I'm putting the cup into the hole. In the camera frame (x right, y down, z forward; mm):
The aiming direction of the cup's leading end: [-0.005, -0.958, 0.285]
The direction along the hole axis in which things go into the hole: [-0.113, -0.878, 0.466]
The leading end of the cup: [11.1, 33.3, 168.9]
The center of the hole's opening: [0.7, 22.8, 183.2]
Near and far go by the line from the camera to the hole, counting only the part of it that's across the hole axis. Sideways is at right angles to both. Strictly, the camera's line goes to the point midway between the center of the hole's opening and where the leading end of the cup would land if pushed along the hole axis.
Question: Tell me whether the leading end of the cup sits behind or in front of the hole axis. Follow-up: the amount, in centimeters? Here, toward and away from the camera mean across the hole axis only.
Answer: in front, 0.7 cm

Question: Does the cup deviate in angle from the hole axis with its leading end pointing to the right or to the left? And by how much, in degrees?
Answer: right, 7°

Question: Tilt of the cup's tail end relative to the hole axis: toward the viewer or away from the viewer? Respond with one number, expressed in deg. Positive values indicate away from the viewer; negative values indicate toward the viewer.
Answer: 11

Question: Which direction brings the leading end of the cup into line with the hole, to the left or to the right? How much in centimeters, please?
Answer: left, 0.9 cm
